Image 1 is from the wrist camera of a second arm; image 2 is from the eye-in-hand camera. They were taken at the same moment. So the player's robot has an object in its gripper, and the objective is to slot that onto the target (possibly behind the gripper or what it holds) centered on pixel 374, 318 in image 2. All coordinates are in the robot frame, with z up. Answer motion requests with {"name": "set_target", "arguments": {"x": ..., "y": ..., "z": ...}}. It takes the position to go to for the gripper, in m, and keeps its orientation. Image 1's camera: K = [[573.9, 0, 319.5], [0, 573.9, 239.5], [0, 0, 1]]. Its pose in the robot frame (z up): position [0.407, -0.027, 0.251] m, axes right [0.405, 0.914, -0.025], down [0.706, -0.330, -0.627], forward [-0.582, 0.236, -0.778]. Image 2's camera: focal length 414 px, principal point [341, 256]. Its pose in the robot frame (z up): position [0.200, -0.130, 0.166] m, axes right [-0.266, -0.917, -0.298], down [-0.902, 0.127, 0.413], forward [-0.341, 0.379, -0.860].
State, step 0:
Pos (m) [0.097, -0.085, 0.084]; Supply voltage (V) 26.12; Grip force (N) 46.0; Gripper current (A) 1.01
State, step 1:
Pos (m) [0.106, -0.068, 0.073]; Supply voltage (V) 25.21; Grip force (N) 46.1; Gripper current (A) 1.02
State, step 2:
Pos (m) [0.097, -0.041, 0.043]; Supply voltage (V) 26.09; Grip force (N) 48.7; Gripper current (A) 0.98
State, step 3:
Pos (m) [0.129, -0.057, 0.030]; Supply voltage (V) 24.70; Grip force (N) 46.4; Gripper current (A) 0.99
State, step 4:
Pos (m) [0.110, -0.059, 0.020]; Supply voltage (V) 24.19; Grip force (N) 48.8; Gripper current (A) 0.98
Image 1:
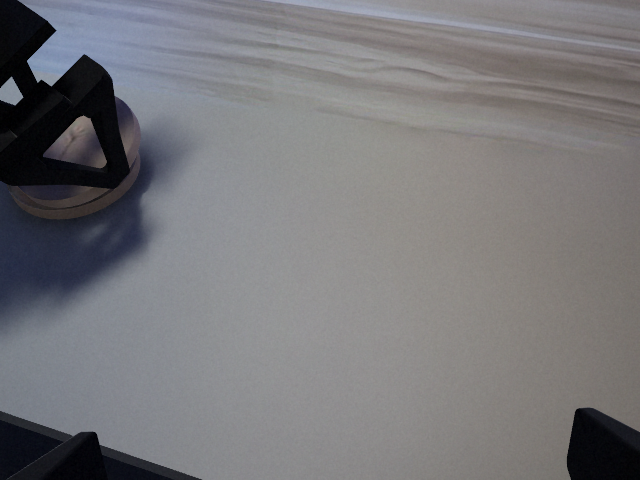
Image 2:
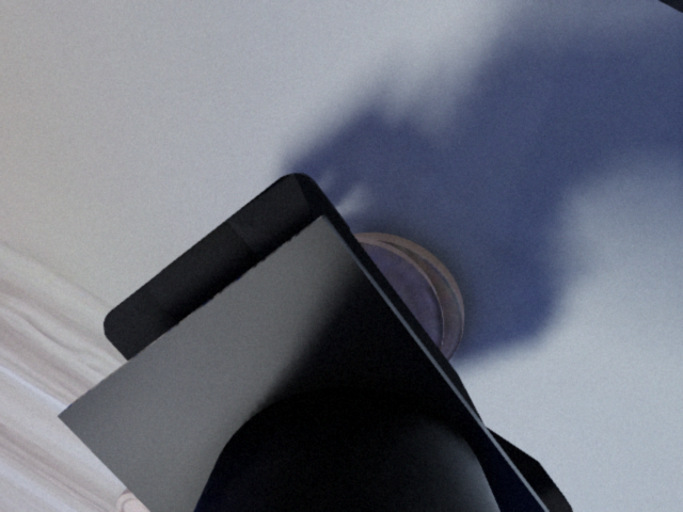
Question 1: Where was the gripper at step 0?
[0.097, -0.085, 0.084]

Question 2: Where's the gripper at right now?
[0.110, -0.059, 0.020]

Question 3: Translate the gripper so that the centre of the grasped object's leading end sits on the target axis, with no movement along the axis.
{"name": "set_target", "arguments": {"x": 0.105, "y": -0.066, "z": 0.020}}

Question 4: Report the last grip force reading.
48.8 N
